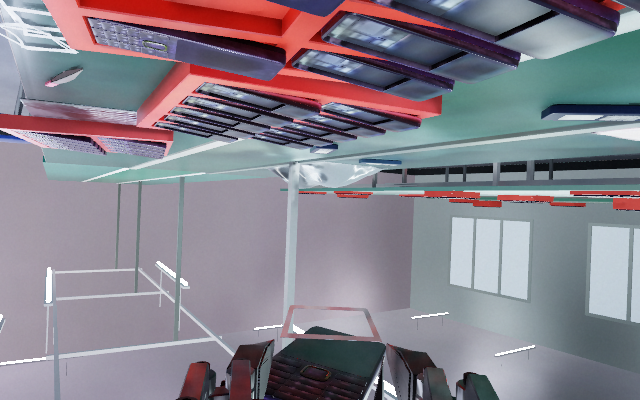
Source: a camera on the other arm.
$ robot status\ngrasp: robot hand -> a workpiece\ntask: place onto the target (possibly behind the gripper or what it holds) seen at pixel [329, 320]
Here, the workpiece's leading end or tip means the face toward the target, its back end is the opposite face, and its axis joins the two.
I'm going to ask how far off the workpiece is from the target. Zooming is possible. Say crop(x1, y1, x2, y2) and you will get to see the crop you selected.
crop(170, 140, 430, 400)
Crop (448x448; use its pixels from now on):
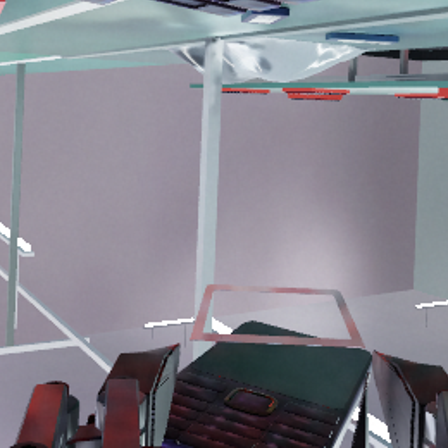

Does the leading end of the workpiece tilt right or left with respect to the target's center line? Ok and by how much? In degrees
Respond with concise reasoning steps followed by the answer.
Leading end at (271, 377)
10 mm back along its center line: (266, 407)
If it were straight, that would be at (270, 408)
The difference has a component of 4.5 px left
At about 3.1 px/mm, that's 4.5 / 3.1 = 1.5 mm
Its back end leans asin(1.5 / 10) = 9° that way, so its leading end points right
Answer: right, 9°

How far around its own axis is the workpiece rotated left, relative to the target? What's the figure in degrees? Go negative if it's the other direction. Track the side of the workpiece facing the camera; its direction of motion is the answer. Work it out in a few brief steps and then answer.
Across its leading end, its midline runs from (195, 355) to (352, 399)
Matched to the target, that would run from (191, 361) to (352, 392)
So it's rolled about 15° left
Answer: 15

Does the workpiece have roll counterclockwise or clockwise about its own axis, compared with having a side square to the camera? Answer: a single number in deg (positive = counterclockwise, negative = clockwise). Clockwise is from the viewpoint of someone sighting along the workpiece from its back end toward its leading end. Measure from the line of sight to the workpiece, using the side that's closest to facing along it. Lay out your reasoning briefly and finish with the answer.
Across its leading end, its midline runs from (195, 355) to (352, 399)
Square to the camera, that would run from (191, 359) to (353, 394)
So it's rolled about 11° counterclockwise
Answer: 11
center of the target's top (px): (275, 311)
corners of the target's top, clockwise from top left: (206, 283), (340, 288), (366, 348), (188, 341)
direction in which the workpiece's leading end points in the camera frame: [0.18, -0.98, 0.00]
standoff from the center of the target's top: 21.1 mm
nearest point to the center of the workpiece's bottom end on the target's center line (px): (272, 377)
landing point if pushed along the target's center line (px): (274, 311)
